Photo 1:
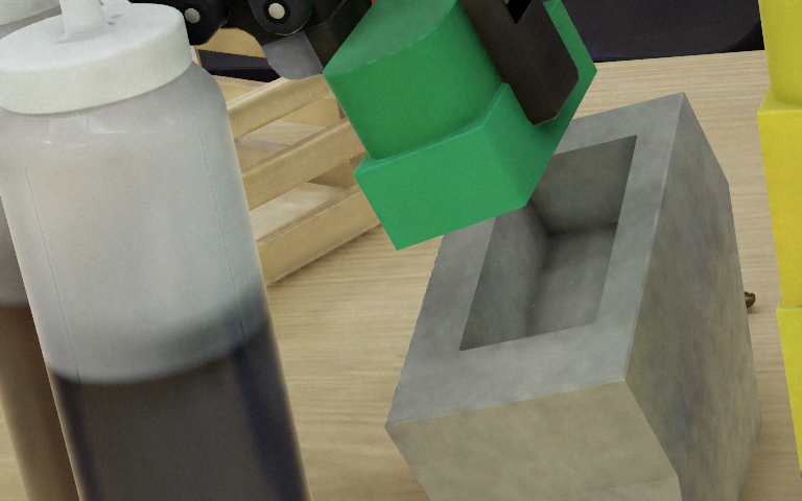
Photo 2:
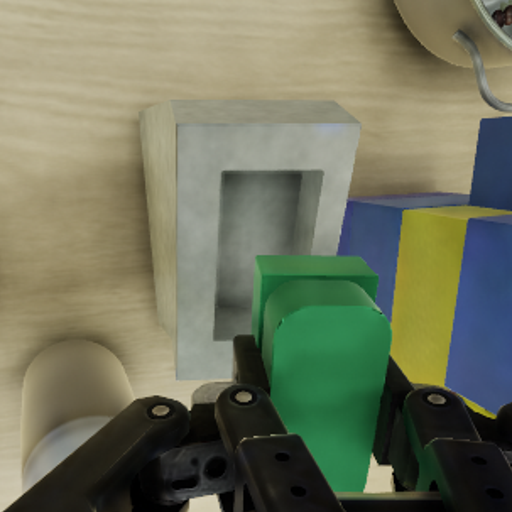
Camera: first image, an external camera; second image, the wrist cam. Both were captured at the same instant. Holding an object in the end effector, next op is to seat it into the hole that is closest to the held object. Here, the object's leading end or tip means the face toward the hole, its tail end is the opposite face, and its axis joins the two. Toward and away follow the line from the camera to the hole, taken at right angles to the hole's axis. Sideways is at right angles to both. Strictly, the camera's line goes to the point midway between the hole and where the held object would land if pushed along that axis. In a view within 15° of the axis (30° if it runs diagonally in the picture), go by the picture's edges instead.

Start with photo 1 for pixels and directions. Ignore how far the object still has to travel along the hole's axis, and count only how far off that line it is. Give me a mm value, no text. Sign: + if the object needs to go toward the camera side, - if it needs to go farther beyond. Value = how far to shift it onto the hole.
-15.0
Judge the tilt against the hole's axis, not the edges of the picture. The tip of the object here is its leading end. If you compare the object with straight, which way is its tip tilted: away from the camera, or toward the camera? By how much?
Toward the camera, 13.1 degrees
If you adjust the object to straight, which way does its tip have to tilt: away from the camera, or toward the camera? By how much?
Away from the camera, 13.1 degrees
